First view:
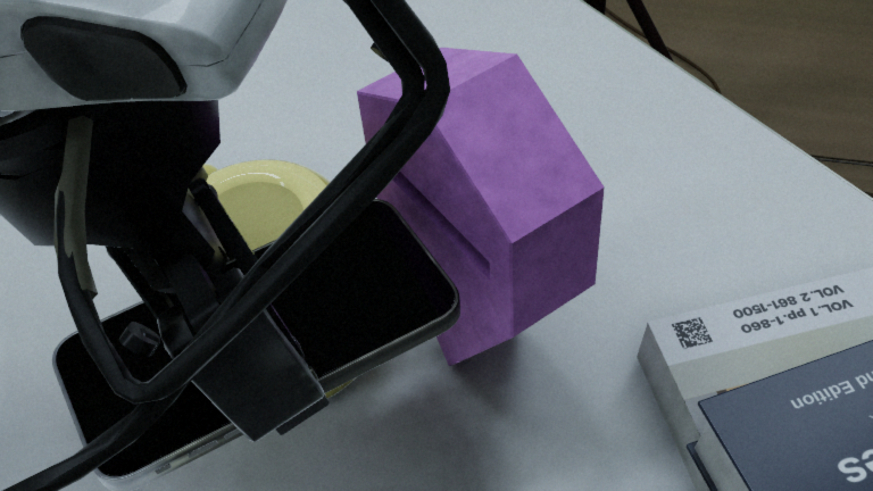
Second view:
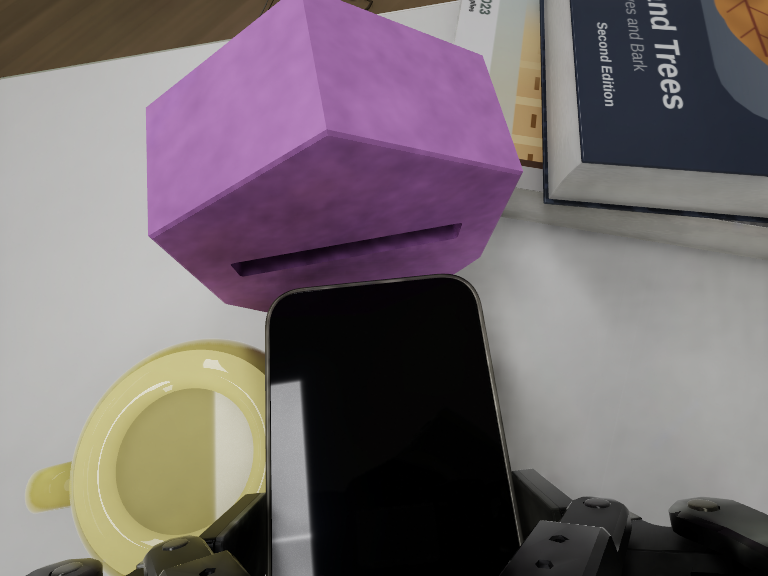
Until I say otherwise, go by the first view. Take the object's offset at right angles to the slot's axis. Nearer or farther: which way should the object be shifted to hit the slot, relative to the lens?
Nearer
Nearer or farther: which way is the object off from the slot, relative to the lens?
Farther
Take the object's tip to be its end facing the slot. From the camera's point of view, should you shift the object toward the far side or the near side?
The near side
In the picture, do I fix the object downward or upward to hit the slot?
Fix it upward in the picture.
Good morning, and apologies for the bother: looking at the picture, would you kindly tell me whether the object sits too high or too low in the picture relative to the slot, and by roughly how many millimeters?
Too low, by 11.8 mm
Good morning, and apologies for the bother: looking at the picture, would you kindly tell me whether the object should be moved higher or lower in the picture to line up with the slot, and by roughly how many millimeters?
Higher, by 11.8 mm
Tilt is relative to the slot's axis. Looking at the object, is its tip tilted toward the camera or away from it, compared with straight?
toward
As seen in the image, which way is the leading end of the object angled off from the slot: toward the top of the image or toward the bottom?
bottom
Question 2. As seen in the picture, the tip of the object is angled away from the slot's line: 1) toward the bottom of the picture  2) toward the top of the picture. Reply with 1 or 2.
1
